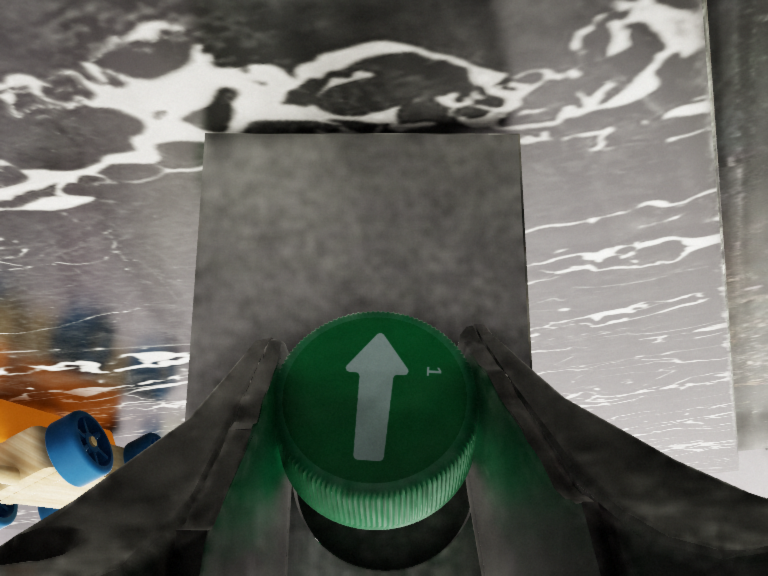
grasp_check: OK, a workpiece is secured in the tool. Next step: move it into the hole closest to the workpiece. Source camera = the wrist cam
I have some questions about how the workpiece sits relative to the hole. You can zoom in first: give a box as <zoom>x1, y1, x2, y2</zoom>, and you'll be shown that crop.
<zoom>220, 256, 540, 576</zoom>
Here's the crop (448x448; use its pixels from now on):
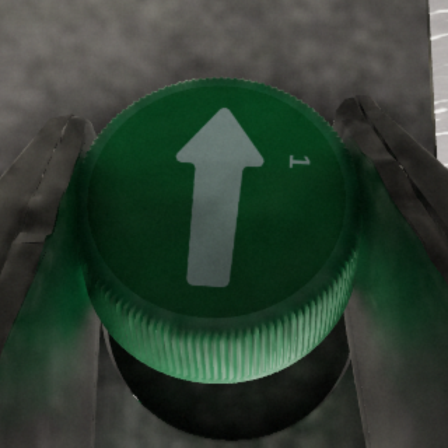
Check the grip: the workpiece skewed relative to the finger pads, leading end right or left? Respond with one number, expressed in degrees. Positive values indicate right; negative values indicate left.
0
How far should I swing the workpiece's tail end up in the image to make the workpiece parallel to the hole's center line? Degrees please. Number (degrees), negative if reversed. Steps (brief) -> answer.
Leading end at (220, 250)
10 mm back along its center line: (217, 208)
If it were straight, that would be at (220, 233)
The difference has a component of 25.7 px up in the image
At about 9.79 px/mm, that's 25.7 / 9.79 = 2.6 mm
Its tail end leans asin(2.6 / 10) = 15° that way, so its leading end points down in the image
Final answer: -15
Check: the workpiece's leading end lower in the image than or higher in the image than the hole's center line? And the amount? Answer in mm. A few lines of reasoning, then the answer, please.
Leading end at (220, 250), hole at (231, 304)
Gap along the axis ≈ 22.9 mm
Pushed straight in, it lands at (220, 280)
Its miss has a component of 24.5 px up in the image
Scale that way ≈ 8.08 px/mm
Offset = 24.5 / 8.08 = 3.0 mm
Final answer: higher, 3.0 mm
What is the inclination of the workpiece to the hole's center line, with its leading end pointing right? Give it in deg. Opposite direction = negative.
2
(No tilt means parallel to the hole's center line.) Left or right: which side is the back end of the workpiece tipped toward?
Left
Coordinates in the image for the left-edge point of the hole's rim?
(101, 304)
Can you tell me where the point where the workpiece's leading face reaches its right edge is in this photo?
(358, 248)
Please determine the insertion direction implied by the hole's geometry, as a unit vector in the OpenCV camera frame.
[0.00, 0.32, 0.95]
